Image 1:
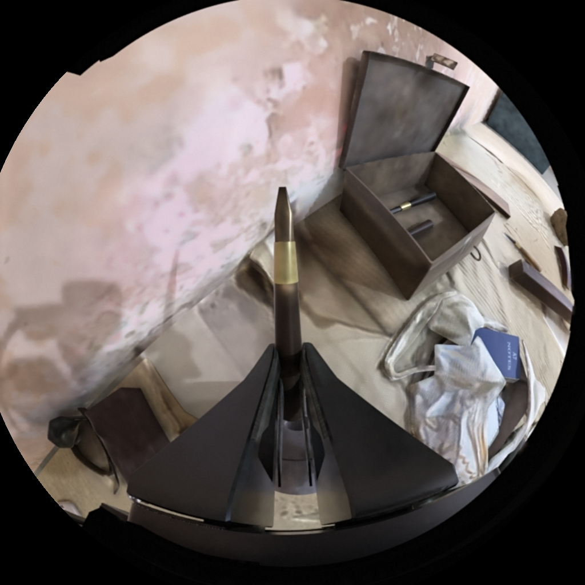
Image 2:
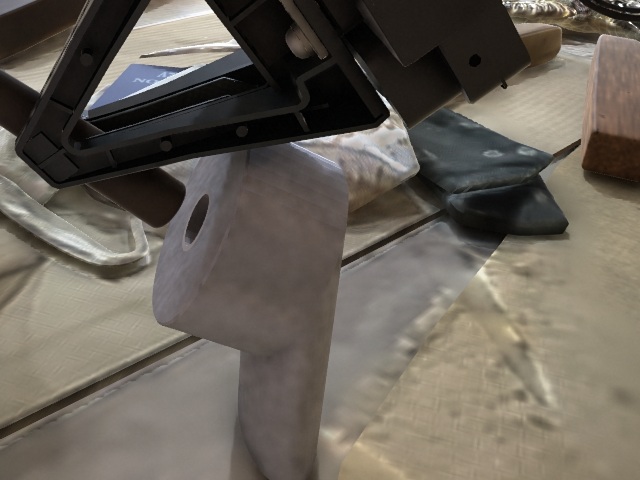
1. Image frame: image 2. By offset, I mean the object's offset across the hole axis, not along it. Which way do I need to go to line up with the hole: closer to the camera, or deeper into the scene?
Deeper into the scene.

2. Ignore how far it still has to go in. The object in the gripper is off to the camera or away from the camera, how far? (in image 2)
To the camera, 4.1 mm.

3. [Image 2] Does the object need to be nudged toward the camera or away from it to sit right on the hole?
Away from it

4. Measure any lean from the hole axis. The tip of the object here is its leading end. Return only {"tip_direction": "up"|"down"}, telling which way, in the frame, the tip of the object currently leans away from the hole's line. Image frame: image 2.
{"tip_direction": "down"}

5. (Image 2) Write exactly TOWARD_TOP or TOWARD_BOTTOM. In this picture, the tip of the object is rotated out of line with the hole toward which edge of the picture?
TOWARD_BOTTOM

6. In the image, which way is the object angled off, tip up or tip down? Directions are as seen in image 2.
Tip down

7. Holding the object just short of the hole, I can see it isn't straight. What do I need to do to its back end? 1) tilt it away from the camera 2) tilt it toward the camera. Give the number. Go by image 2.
1
